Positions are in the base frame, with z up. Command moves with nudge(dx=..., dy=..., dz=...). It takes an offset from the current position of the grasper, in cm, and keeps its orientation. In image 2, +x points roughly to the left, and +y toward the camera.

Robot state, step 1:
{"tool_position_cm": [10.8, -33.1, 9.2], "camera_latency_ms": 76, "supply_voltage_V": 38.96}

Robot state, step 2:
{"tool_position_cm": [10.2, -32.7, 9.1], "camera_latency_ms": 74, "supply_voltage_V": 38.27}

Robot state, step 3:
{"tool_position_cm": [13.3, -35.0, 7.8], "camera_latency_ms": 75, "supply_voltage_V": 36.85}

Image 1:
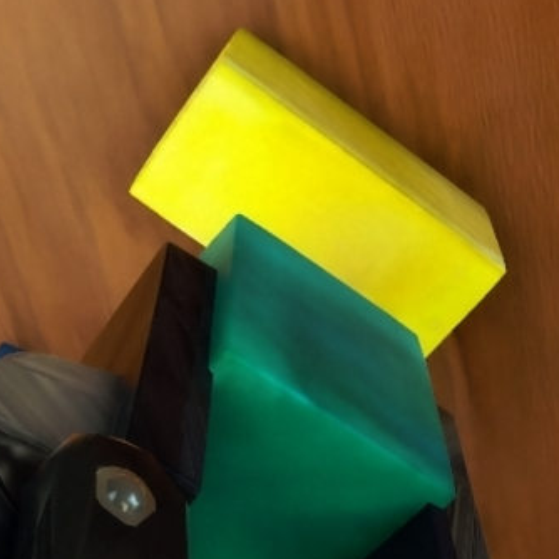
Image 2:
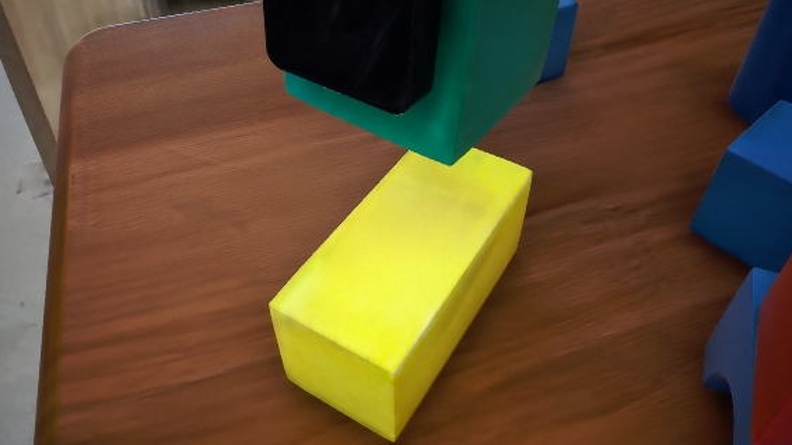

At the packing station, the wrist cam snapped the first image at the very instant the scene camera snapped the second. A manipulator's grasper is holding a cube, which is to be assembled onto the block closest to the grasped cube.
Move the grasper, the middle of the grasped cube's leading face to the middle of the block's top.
nudge(dx=0.0, dy=-0.7, dz=-4.0)
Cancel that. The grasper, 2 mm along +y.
nudge(dx=0.0, dy=0.2, dz=0.0)
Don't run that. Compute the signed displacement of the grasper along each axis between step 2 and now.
[3.1, -2.3, -1.3]
